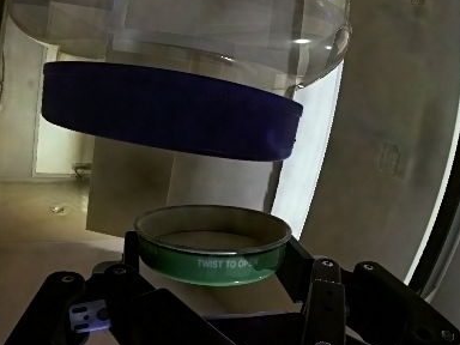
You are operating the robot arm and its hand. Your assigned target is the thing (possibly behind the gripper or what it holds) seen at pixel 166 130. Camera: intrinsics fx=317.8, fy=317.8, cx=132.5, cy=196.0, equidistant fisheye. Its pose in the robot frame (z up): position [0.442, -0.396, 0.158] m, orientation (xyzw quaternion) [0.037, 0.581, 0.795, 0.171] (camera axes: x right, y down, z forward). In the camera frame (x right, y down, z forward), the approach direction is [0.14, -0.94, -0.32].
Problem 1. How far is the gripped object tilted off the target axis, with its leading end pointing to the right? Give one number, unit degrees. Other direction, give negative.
-10

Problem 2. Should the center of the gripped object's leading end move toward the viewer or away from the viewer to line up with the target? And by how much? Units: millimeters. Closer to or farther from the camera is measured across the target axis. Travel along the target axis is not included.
Can't tell exactly from this view: somewhere between 6.0 mm toward and 11.0 mm away. A closer look or another angle would help.

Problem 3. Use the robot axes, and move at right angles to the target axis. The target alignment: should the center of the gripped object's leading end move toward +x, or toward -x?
+x

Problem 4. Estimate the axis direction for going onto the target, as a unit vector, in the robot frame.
[0.00, 0.00, -1.00]

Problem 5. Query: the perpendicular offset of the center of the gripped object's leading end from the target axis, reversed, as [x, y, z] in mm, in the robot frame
[30.1, 3.4, 0.0]

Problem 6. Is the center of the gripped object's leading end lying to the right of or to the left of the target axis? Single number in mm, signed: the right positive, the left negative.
+29.6

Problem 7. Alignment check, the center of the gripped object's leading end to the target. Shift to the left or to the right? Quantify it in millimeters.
29.6 mm left

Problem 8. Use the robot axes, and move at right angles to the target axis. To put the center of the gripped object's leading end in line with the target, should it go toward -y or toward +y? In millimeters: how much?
Can't tell exactly from this view: probably between 0.0 mm and 11.0 mm +y. A closer look or another angle would help.

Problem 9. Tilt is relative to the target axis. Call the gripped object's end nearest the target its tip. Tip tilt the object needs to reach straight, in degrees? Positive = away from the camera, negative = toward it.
-6°

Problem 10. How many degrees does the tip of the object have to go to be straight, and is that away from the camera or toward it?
6°, toward the camera

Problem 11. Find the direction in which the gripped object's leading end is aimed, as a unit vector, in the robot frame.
[0.18, 0.08, -0.98]
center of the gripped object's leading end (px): (213, 221)
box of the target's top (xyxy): [42, 112, 287, 163]
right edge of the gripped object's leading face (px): (289, 224)
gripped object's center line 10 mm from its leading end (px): (211, 241)
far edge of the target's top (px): (176, 122)
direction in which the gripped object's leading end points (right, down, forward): [-0.01, -0.98, -0.20]
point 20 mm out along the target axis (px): (159, 171)
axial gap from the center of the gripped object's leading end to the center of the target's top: 37.1 mm
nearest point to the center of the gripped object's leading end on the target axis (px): (154, 204)
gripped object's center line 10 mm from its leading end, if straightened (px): (208, 240)
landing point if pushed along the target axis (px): (230, 144)
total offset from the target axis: 30.3 mm
